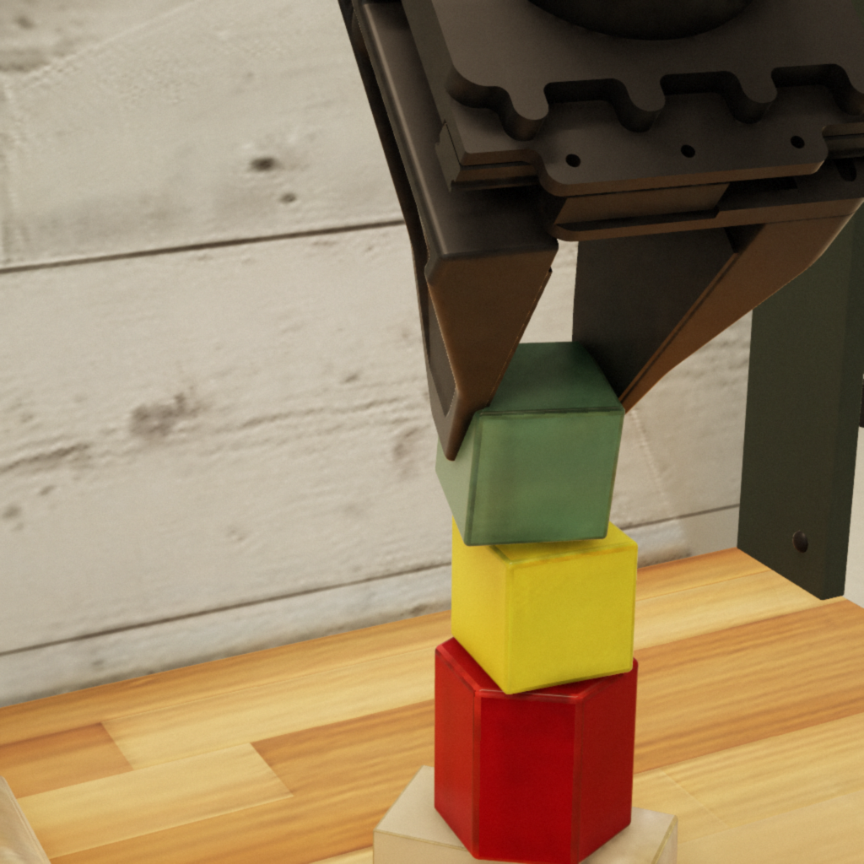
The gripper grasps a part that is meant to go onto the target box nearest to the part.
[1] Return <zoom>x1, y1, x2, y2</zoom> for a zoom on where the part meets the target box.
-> <zoom>370, 290, 750, 670</zoom>
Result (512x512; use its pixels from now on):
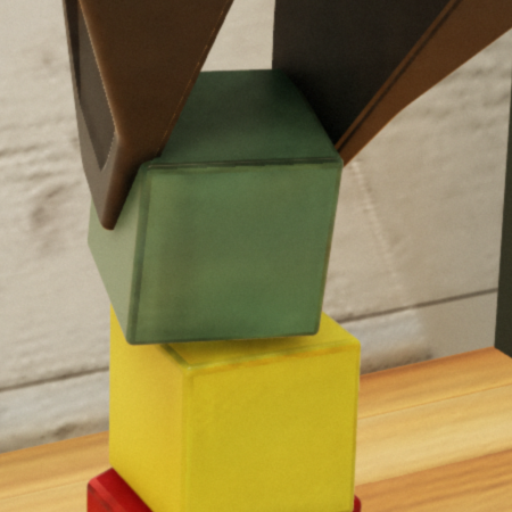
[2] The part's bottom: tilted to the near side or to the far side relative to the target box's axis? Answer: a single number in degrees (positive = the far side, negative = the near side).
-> 9
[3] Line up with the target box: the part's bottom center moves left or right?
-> Right
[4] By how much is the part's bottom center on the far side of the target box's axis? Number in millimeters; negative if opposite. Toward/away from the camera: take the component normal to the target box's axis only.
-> -1.1
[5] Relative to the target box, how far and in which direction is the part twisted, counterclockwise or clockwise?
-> It's twisted 9° clockwise.
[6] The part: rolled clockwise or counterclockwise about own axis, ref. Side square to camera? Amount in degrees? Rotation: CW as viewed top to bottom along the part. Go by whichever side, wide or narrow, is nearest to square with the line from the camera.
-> 18 deg counterclockwise
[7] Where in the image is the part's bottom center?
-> (200, 290)
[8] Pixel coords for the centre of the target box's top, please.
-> (234, 316)
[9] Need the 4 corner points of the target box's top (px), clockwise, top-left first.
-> (110, 294), (279, 269), (364, 340), (185, 368)
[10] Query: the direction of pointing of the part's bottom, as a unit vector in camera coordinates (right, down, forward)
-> [-0.08, 0.86, 0.50]
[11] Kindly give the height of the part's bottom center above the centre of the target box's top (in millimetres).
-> 4.5
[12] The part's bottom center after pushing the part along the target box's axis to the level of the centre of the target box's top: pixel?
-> (199, 318)
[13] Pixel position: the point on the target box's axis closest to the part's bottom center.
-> (235, 288)
